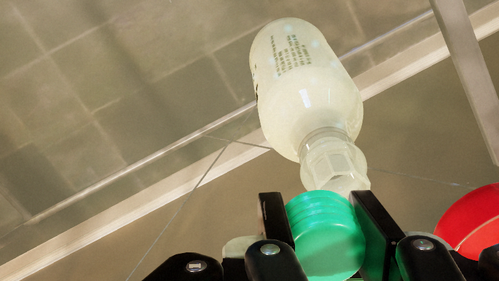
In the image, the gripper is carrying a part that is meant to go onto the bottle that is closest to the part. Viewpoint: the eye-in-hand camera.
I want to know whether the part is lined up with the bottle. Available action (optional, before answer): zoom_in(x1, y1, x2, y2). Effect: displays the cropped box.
zoom_in(200, 91, 390, 281)
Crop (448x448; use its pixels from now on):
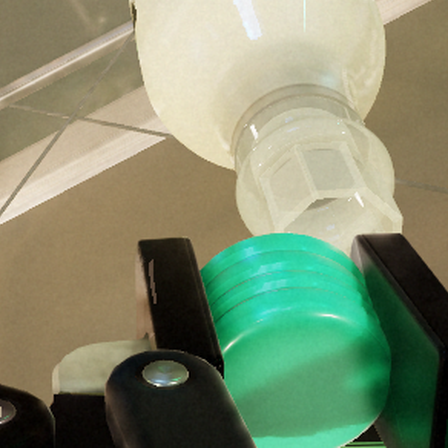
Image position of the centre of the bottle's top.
[337, 244]
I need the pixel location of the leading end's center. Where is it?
[274, 305]
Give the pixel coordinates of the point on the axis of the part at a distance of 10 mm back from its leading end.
[286, 352]
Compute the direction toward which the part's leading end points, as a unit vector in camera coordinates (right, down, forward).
[-0.05, -0.48, 0.88]
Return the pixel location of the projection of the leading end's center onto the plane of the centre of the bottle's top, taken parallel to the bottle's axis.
[259, 254]
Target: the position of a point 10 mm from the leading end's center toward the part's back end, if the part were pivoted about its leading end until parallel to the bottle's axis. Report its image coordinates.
[287, 351]
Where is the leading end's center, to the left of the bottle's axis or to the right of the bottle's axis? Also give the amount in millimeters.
11 mm left
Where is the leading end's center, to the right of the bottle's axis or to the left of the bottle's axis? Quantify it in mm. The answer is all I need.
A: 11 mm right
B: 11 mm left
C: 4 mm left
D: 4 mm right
B
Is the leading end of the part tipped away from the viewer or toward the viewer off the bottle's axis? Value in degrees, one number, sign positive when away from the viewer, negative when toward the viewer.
-1
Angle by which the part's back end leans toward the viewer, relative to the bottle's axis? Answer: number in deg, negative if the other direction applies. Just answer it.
-1
